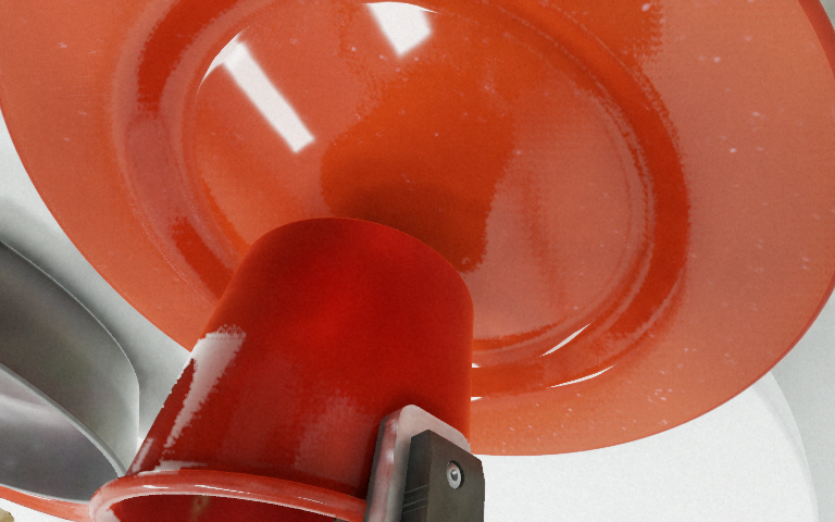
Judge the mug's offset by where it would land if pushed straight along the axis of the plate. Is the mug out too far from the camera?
Yes
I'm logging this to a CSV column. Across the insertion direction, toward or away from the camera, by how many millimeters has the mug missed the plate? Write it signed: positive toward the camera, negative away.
-11
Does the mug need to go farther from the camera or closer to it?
Closer to the camera, by 11 mm.
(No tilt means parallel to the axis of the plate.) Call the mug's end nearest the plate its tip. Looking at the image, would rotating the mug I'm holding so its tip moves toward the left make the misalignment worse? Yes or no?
Yes
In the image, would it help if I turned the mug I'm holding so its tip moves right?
Yes
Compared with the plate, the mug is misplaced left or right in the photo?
Left
